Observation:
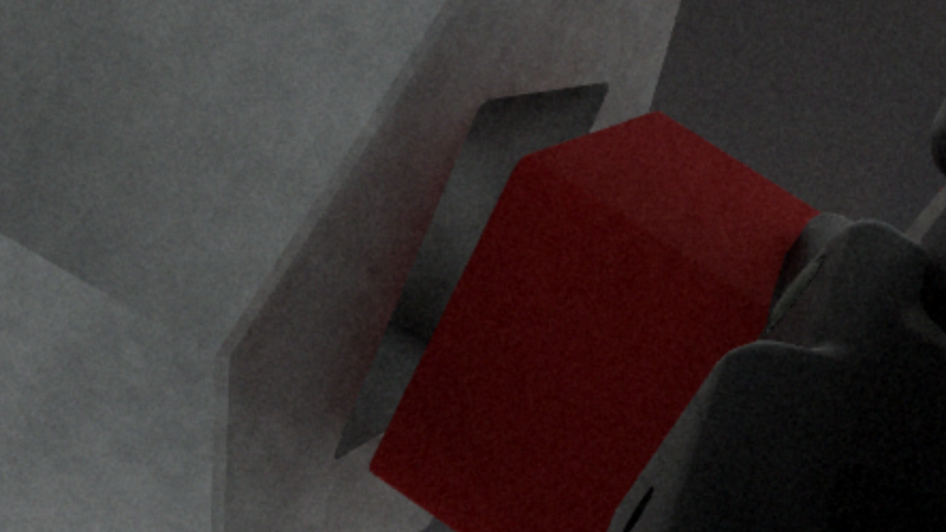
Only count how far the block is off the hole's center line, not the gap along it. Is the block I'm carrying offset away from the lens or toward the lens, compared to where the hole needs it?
It's offset toward the lens.
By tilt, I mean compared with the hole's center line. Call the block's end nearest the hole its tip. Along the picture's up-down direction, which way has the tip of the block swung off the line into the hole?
Upward
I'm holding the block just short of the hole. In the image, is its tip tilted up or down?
Up
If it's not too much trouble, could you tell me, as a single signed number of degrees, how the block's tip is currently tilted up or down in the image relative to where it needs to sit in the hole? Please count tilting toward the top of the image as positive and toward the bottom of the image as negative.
+5°
